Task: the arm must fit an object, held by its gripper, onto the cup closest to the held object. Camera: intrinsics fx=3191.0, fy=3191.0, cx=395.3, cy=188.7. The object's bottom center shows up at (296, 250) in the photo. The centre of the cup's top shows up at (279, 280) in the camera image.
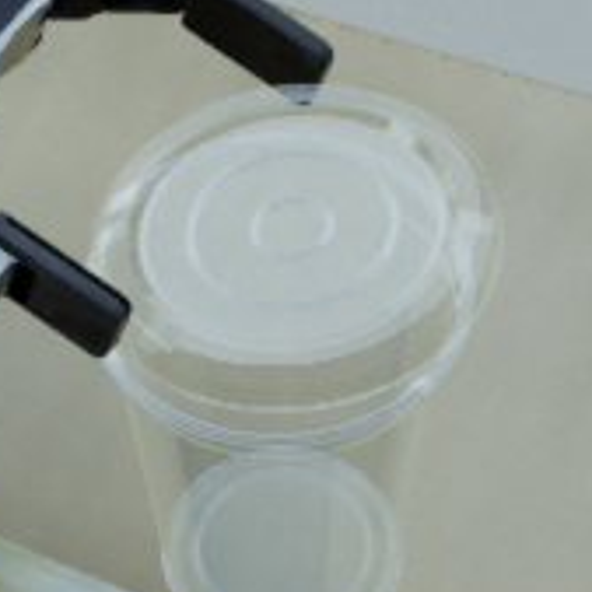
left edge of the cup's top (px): (81, 283)
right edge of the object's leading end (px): (503, 233)
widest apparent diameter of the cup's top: 389 px
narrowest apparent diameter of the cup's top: 308 px
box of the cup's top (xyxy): [84, 132, 473, 440]
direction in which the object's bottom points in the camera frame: [0.09, 0.68, 0.73]
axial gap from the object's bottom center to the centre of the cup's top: 14 mm
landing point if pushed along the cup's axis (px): (296, 286)
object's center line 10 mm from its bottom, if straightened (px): (296, 224)
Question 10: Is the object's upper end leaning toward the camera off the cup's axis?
no
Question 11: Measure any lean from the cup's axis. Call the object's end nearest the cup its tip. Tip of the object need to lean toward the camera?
No
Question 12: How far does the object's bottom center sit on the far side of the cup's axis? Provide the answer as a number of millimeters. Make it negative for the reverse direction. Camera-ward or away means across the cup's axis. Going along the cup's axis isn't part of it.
-2
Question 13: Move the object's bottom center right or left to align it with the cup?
left
